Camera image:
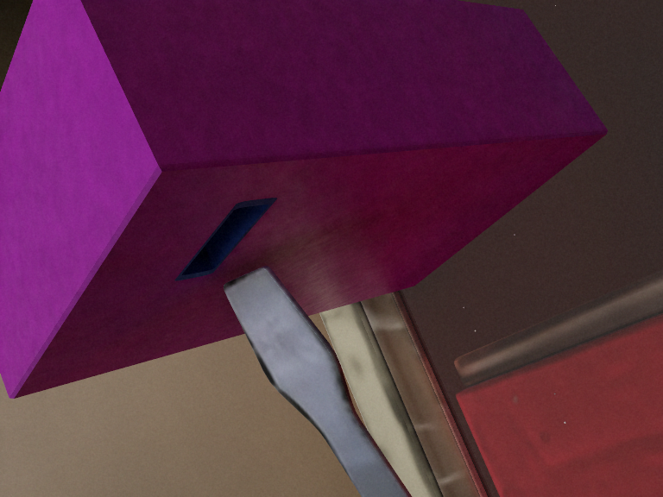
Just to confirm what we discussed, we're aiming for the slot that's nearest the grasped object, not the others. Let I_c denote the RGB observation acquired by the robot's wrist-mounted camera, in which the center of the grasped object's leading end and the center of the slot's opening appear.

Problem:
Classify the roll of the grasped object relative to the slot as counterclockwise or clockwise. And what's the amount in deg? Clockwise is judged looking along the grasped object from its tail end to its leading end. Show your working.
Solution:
Across its leading end, its midline runs from (222, 285) to (261, 258)
Matched to the slot, that would run from (224, 284) to (259, 259)
So it's rolled about 6° clockwise
Answer: Clockwise, 6°
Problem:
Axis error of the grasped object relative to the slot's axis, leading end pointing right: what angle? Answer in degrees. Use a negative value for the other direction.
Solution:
-7
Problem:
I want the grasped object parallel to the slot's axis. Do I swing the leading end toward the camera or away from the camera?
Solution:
Away
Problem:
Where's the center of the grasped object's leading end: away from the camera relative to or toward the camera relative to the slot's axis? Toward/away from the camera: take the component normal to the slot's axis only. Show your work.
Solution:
Leading end at (241, 272), slot at (223, 241)
Gap along the axis ≈ 1.8 mm
Pushed straight in, it lands at (236, 262)
Its miss has a component of 24.3 px away from the camera
Scale that way ≈ 2.45 px/mm
Offset = 24.3 / 2.45 = 9.9 mm
Answer: Away
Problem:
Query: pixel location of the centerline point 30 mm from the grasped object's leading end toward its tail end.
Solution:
(352, 442)
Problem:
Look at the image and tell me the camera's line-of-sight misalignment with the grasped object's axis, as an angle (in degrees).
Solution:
88°
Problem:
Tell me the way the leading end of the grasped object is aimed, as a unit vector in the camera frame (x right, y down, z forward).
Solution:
[-0.55, -0.84, 0.00]
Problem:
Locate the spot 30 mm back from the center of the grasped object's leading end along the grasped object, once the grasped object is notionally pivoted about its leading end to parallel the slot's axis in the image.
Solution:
(333, 461)
